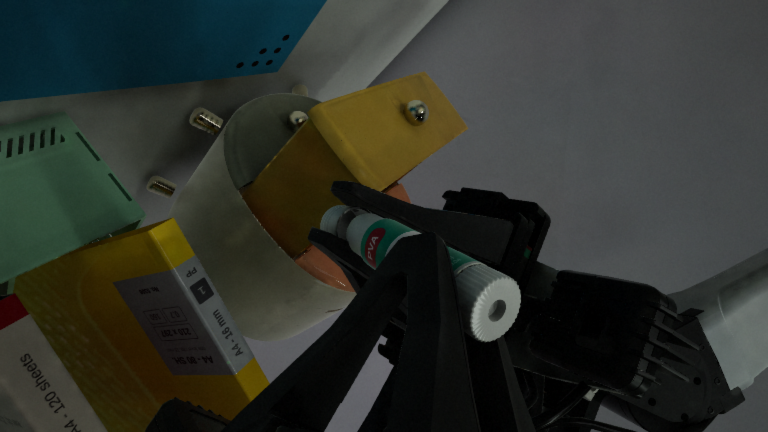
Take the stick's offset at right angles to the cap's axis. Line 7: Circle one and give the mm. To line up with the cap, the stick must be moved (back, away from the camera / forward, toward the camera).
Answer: Back, away from the camera, 2 mm
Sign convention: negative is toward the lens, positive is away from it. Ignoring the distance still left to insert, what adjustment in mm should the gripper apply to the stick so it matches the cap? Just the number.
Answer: 2
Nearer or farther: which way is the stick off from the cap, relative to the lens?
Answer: Nearer
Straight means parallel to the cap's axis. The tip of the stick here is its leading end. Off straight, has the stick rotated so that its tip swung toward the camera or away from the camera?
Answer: Toward the camera
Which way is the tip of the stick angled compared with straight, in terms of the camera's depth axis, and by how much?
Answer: Toward the camera, 7.4°
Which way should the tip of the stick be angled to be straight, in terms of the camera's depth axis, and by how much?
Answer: Away from the camera, 7.4°
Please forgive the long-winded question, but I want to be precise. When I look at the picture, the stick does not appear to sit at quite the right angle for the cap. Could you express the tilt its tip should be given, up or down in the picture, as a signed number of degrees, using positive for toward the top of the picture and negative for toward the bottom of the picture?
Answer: -10.5°
